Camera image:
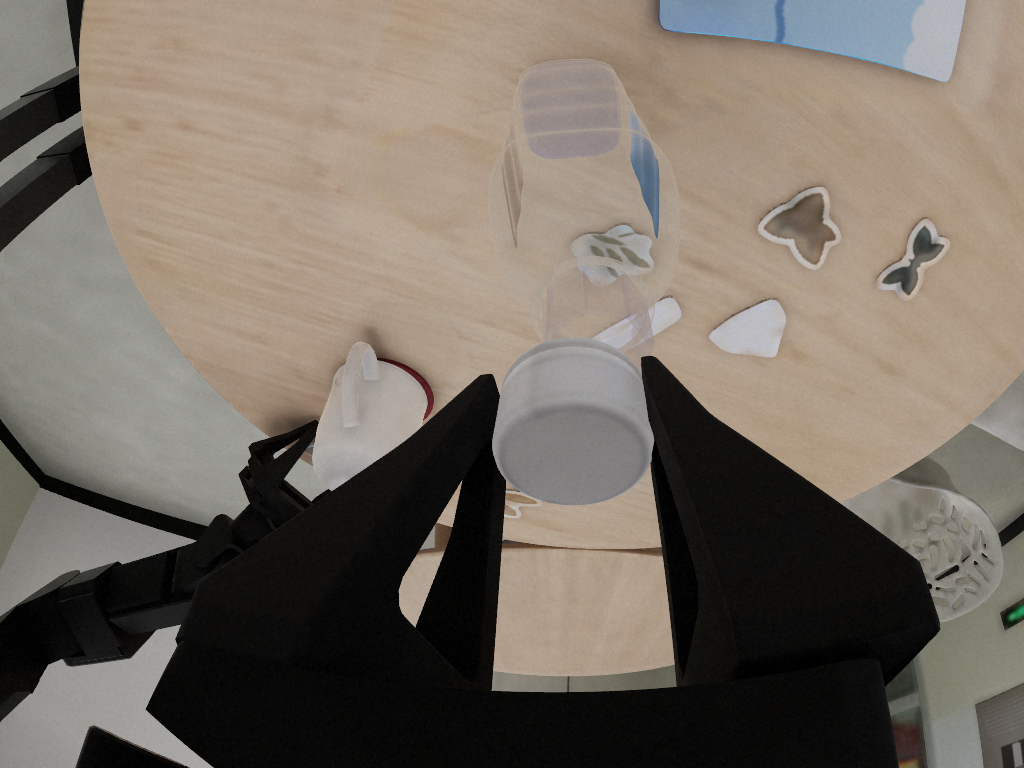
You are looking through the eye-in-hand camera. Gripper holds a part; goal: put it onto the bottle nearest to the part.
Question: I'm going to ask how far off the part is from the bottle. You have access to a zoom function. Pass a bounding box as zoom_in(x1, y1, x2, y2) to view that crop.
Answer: zoom_in(400, 260, 700, 560)
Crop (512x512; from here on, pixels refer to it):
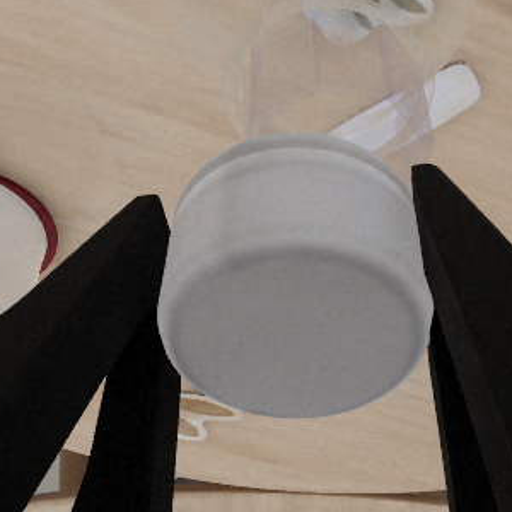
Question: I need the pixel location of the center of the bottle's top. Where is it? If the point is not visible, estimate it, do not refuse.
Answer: (336, 161)
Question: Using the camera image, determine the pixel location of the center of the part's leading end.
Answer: (296, 222)
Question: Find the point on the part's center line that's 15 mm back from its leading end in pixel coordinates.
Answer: (295, 303)
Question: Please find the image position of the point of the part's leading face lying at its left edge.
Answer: (179, 226)
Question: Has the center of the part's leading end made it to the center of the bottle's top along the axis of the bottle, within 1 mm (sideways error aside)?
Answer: no
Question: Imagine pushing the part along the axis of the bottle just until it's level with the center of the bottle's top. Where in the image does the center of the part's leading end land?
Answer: (295, 182)
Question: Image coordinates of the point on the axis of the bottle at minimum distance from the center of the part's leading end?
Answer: (339, 201)
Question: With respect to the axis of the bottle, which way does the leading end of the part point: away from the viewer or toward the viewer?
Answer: away
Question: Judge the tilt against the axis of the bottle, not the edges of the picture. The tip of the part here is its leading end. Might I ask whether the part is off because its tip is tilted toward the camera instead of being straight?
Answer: No
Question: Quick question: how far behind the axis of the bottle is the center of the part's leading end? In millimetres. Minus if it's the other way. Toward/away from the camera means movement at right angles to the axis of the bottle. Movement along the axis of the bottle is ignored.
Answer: 3.8
